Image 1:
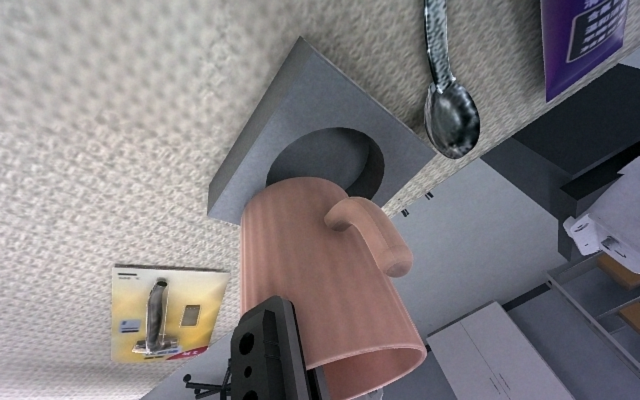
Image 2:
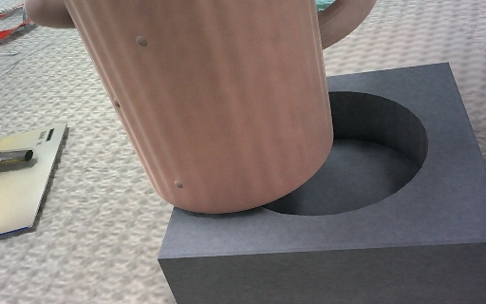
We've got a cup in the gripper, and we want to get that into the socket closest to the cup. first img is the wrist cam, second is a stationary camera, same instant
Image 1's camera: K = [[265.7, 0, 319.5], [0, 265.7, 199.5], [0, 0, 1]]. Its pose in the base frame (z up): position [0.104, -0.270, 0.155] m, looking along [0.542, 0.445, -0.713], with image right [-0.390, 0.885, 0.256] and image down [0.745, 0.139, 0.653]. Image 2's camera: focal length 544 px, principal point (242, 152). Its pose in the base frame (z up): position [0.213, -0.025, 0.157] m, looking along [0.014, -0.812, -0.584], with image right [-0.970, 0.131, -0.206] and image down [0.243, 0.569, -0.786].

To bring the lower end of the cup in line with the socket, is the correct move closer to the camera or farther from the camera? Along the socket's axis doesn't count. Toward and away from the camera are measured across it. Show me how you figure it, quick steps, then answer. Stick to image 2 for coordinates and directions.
Image 2: leading end at (240, 150), socket at (322, 145)
Image 1: leading end at (298, 219), socket at (327, 184)
Let g be the gap along the axis, d the offset away from image 2's camera, and s the offset to the right in image 2
s ≈ -31.8 mm
In image 2 it looks 3.0 mm out along the axis: 0.8 g + 0.59 d + 0.06 s = 3.0
In image 1 it looks 13.2 mm out along the axis: 0.67 g - 0.55 d - 0.5 s = 13.2
Solving: g = 1.3 mm, d = 6.5 mm
Answer: closer
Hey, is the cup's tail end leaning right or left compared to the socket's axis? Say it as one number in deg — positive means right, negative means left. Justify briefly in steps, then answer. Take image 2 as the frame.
Leading end at (240, 150)
50 mm back along its center line: (205, 35)
If it were straight, that would be at (209, 35)
The difference has a component of 4.0 px left
At about 2.9 px/mm, that's 4.0 / 2.9 = 1.4 mm
Its tail end leans asin(1.4 / 50) = 2° that way, so its leading end points right
Answer: -2
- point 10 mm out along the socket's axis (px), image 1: (331, 194)
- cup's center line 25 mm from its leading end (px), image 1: (305, 248)
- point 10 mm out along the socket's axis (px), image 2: (319, 124)
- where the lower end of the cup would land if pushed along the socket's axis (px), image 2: (240, 152)
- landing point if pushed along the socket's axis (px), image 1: (297, 217)
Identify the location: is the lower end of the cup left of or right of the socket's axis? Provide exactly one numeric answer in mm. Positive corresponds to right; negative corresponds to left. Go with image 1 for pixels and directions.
-25.7
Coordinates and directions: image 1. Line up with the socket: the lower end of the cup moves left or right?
right
